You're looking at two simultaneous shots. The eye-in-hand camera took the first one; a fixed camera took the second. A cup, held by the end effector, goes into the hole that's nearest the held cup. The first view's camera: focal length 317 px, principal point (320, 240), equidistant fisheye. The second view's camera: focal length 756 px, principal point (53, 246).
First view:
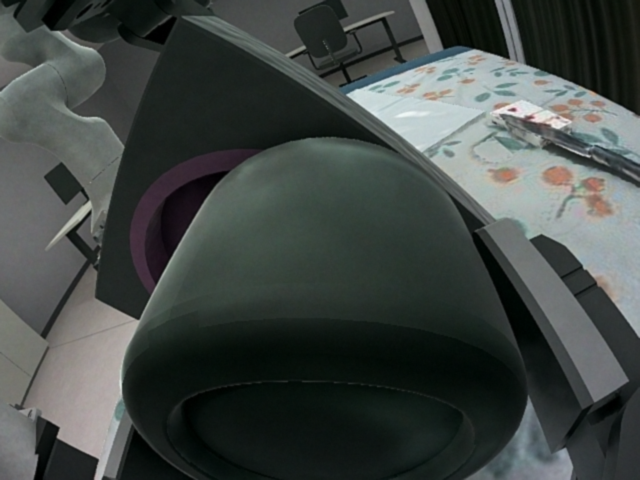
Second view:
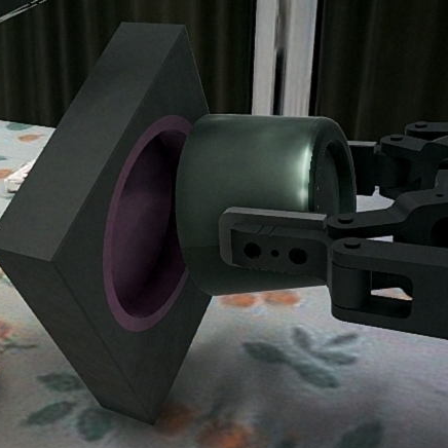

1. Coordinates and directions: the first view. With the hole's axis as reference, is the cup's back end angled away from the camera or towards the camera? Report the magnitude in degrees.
towards, 11 degrees
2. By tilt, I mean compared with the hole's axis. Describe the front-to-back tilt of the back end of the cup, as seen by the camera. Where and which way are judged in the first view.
Leaning toward the camera
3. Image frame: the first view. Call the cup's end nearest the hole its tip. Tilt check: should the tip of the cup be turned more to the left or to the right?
left
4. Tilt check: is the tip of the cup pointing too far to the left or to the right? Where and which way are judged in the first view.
right
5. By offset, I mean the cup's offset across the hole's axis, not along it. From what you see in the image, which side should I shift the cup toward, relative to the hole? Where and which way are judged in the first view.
The left
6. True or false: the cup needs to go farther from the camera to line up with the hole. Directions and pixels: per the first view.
True
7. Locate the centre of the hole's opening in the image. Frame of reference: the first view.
(257, 280)
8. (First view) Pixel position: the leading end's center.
(328, 285)
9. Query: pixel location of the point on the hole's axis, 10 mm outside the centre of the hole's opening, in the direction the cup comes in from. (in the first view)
(253, 303)
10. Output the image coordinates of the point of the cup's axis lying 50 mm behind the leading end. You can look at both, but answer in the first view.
(319, 469)
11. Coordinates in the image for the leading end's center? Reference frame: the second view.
(216, 205)
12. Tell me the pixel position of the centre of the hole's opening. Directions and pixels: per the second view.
(160, 225)
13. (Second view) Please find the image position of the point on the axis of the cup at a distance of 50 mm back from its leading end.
(336, 201)
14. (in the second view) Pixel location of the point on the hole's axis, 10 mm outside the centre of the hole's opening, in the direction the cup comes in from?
(182, 229)
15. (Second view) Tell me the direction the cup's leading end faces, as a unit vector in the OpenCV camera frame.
[-0.81, 0.00, 0.59]
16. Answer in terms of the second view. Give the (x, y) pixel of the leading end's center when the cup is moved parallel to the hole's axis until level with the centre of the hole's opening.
(187, 200)
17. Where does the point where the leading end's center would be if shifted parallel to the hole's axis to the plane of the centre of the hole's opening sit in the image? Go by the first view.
(327, 252)
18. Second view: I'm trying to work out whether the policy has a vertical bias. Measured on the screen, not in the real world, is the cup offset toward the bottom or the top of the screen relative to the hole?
Top
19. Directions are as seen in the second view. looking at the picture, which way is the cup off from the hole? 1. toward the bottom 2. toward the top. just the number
2
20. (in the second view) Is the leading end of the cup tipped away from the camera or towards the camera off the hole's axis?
away
